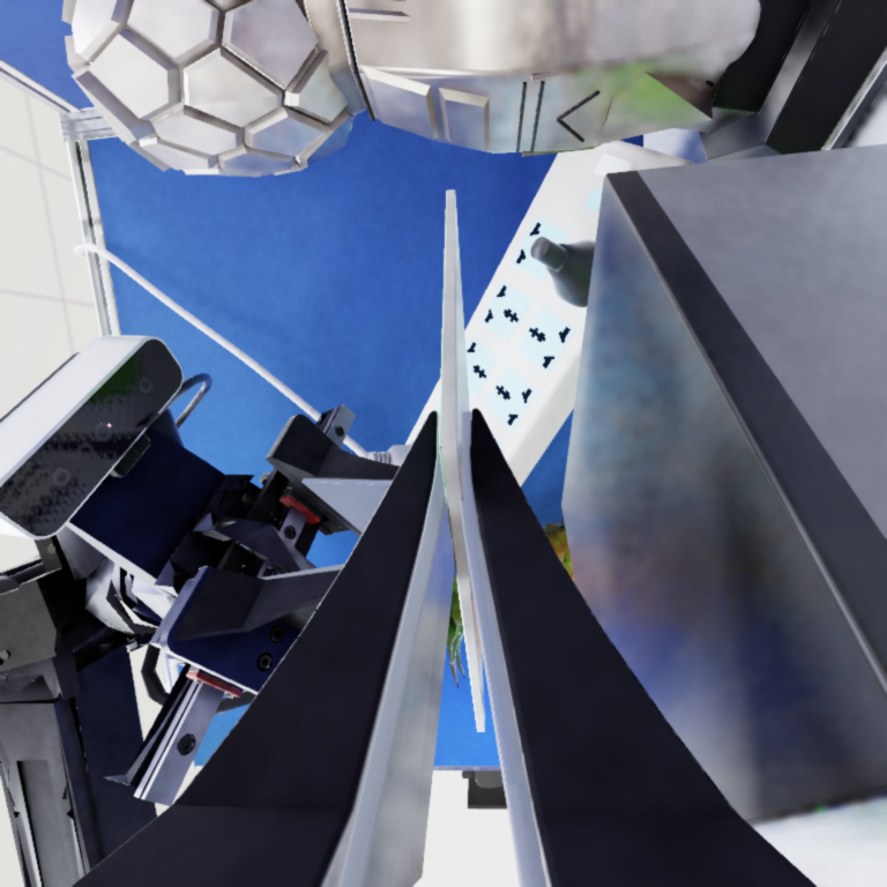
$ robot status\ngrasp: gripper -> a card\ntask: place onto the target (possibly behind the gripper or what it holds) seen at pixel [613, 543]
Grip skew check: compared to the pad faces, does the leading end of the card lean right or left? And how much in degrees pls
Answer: Unclear from this view: somewhere between 67° right and 98° right. A closer look or another angle would help.
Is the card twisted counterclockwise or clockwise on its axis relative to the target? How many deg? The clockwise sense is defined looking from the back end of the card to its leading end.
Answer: counterclockwise, 3°
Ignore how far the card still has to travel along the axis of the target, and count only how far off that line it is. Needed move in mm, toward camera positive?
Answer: -8.0 mm
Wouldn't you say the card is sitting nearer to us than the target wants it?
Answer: Yes
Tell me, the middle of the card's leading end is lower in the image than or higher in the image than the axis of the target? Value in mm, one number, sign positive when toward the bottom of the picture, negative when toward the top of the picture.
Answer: -20.6
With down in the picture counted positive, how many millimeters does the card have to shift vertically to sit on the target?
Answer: 20.6 mm
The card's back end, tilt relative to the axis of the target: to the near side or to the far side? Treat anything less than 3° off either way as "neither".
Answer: neither
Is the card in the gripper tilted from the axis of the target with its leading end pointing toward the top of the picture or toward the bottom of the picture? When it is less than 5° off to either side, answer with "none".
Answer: none
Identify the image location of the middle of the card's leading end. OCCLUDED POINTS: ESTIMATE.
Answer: (471, 476)
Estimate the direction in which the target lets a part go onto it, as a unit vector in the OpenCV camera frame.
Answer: [0.99, -0.06, -0.09]
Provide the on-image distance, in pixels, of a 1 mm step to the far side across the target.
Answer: 0.9
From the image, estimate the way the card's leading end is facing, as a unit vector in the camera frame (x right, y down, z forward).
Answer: [1.00, -0.05, -0.07]
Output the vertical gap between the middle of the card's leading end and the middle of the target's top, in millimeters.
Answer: 38.9 mm
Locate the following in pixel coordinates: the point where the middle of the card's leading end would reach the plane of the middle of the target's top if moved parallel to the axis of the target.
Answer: (613, 468)
